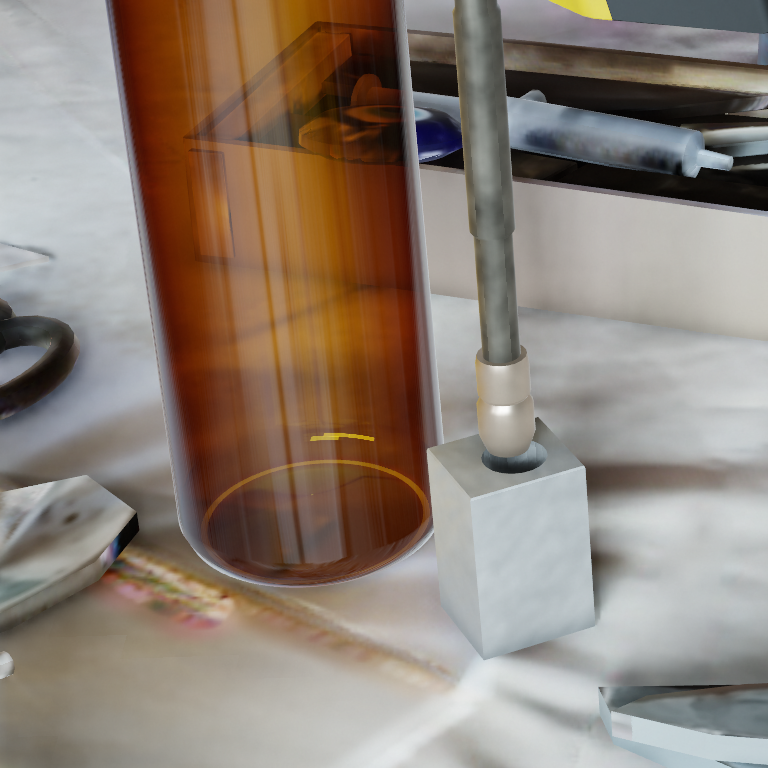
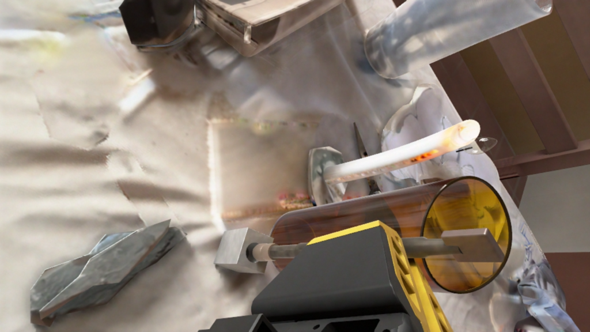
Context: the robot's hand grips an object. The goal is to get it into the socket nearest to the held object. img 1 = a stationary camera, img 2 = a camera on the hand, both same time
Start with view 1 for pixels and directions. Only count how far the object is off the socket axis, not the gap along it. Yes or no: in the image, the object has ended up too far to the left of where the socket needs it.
Yes
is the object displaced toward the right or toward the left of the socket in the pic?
toward the left
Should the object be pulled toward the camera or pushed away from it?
pulled
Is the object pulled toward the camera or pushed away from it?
pushed
